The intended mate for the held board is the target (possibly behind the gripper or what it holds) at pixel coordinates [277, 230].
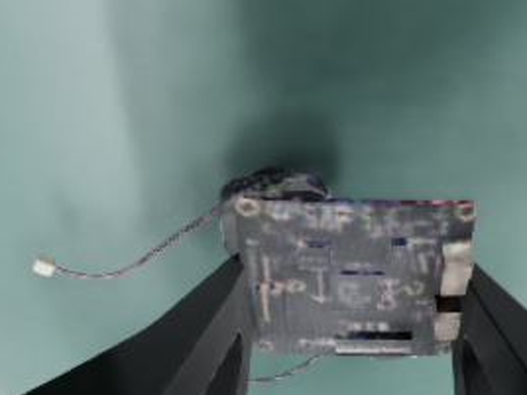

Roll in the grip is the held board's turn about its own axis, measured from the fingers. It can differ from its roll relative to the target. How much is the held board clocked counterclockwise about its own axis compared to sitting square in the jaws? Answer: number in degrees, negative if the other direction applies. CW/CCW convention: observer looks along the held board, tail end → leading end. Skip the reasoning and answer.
0

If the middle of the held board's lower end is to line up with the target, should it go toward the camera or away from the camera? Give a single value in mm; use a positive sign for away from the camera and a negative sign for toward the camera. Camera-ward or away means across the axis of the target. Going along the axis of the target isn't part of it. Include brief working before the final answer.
Leading end at (353, 281), target at (277, 230)
Gap along the axis ≈ 28.2 mm
Pushed straight on, it lands at (326, 180)
Its miss has a component of 41.3 px toward the camera
Scale that way ≈ 3.34 px/mm
Offset = 41.3 / 3.34 = 12.4 mm
Final answer: +12.4

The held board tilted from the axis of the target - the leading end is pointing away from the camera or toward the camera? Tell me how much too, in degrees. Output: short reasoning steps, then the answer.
If it were straight, the held board would be seen about 51° from end-on
It's seen about 45° from end-on
Its tail end leans 51 - 45 = 6° toward the camera, so its leading end points away from the camera
Final answer: away, 6 degrees

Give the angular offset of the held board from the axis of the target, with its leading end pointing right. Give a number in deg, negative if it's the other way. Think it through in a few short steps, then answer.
Leading end at (353, 281)
10 mm back along its center line: (352, 323)
If it were straight, that would be at (365, 326)
The difference has a component of 12.0 px left
At about 6.17 px/mm, that's 12.0 / 6.17 = 1.9 mm
Its tail end leans asin(1.9 / 10) = 11° that way, so its leading end points right
Final answer: +11

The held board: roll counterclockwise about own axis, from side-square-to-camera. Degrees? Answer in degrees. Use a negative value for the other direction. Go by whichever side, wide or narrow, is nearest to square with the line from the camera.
-1

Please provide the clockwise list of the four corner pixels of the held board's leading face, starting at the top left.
(235, 191), (475, 197), (448, 347), (253, 343)

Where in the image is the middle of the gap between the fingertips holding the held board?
(353, 284)
